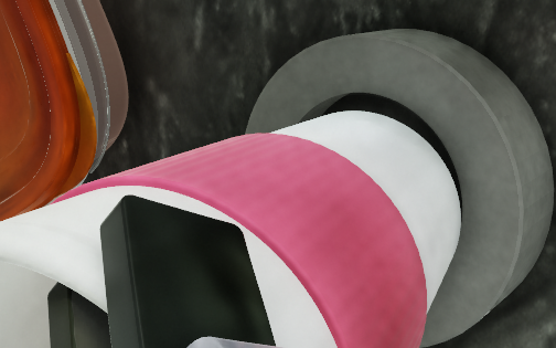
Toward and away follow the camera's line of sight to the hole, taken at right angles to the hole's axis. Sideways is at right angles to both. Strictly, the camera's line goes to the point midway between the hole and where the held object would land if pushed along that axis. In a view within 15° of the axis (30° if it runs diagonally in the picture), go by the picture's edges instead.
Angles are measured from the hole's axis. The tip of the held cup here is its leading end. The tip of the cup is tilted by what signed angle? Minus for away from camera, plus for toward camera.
-9°
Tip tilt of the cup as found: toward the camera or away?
As found, the tip is tilted 9° away from the camera.
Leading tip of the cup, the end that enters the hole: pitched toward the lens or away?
Away
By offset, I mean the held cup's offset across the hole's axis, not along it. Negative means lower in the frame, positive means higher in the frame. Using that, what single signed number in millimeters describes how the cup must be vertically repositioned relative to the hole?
+4 mm
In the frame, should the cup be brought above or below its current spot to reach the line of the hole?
Above
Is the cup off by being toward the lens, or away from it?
Toward the lens, 1 mm.
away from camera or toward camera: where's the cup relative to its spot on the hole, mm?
toward camera, 1 mm
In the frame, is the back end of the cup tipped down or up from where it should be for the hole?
down
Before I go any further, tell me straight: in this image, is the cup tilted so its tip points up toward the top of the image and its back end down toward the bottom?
Yes
